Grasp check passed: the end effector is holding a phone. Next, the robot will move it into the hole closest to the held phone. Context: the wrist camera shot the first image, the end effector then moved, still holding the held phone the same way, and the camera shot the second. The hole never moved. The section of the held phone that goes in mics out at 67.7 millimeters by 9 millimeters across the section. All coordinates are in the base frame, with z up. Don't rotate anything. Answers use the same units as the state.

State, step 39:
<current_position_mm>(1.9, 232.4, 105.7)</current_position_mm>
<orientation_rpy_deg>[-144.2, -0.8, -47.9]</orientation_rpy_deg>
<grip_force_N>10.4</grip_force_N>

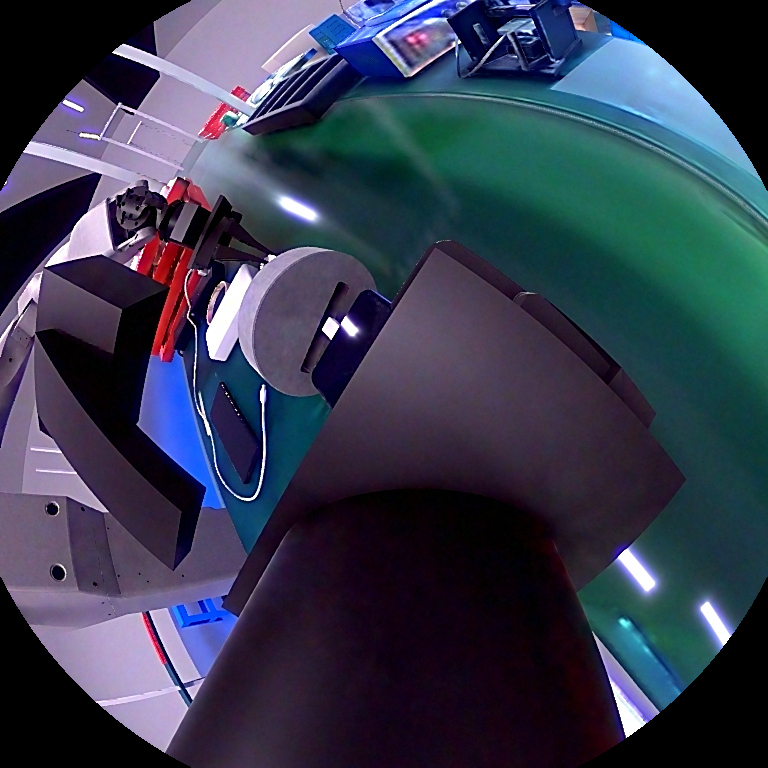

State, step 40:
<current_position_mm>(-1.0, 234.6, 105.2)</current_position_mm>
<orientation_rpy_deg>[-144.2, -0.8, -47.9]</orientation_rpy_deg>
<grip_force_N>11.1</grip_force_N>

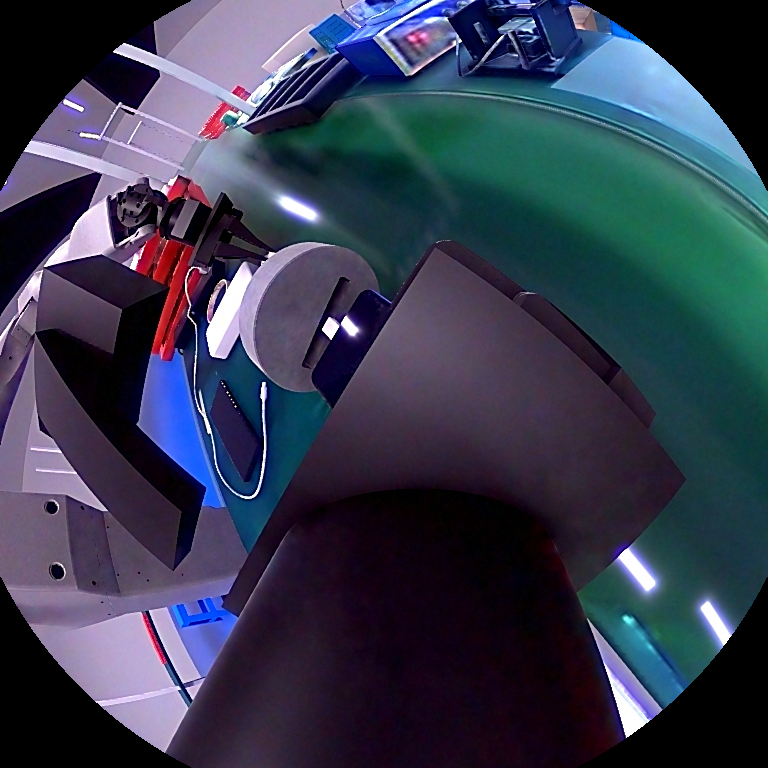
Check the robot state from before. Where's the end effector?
(-1.0, 234.6, 105.2)
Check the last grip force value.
11.1 N
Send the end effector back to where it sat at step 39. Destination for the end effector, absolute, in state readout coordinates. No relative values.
(1.9, 232.4, 105.7)
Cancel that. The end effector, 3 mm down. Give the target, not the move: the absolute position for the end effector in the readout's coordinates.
(-1.0, 234.6, 102.2)
